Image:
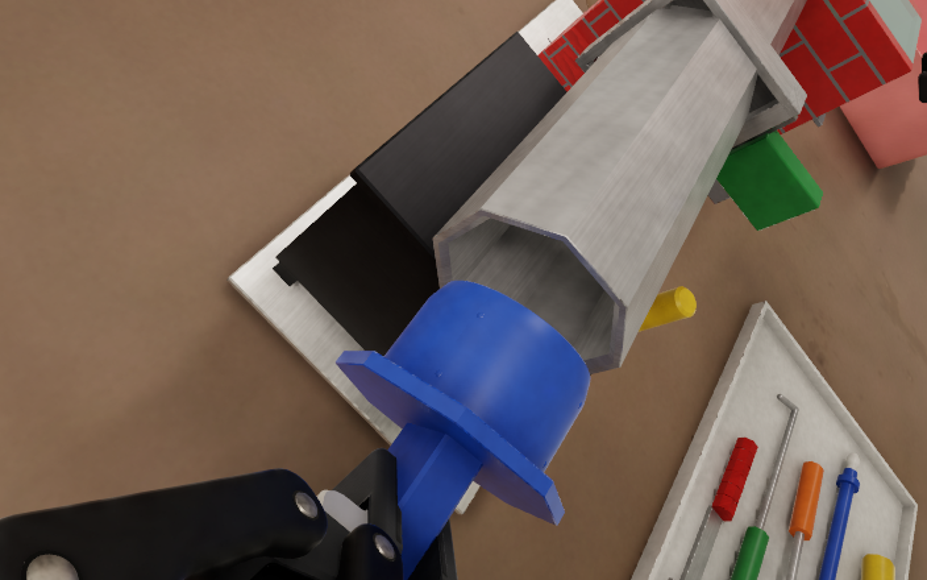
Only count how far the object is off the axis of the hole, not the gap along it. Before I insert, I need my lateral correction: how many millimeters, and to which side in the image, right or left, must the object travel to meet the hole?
3.2 mm, left
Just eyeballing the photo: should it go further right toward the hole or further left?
It should go further left.
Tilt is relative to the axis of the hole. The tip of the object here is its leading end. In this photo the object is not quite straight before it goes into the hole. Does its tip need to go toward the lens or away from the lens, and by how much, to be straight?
Away from the lens, 16.1°
